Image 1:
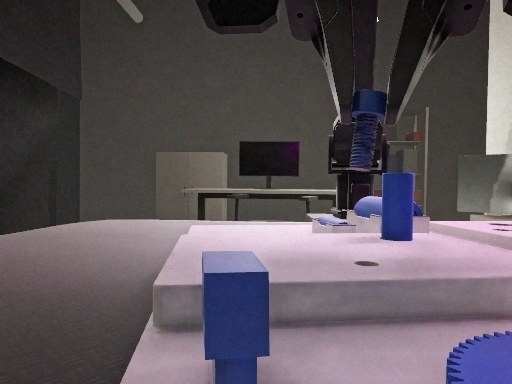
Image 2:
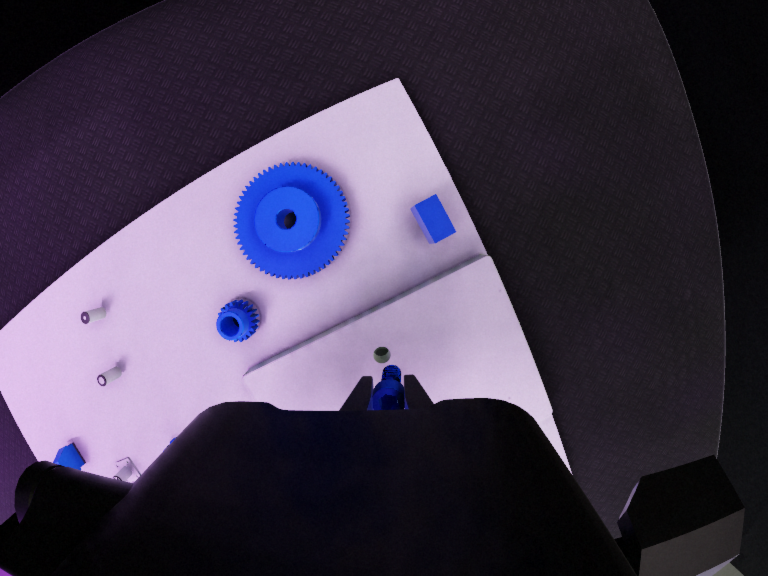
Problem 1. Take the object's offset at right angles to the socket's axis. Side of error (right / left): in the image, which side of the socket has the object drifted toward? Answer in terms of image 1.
Left
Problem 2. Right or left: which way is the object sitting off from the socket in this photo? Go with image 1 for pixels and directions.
left
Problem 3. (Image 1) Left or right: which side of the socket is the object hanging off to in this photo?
left
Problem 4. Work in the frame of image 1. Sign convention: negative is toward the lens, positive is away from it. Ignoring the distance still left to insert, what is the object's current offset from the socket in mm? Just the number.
-1.6
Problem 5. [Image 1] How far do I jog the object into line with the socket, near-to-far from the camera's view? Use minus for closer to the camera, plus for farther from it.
+1.6 mm
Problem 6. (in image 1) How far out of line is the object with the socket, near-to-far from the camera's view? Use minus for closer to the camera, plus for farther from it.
-1.6 mm
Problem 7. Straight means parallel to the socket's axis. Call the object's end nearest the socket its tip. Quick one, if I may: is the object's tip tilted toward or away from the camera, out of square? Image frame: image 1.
Toward
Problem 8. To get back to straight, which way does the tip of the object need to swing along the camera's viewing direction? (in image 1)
Away from the camera
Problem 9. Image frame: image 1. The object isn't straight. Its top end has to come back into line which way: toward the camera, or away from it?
toward
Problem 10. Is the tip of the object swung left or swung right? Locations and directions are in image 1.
It's swung left.
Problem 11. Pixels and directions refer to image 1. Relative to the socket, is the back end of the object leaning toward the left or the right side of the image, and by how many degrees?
Toward the right side, 7 degrees
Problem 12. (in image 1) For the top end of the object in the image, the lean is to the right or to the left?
right
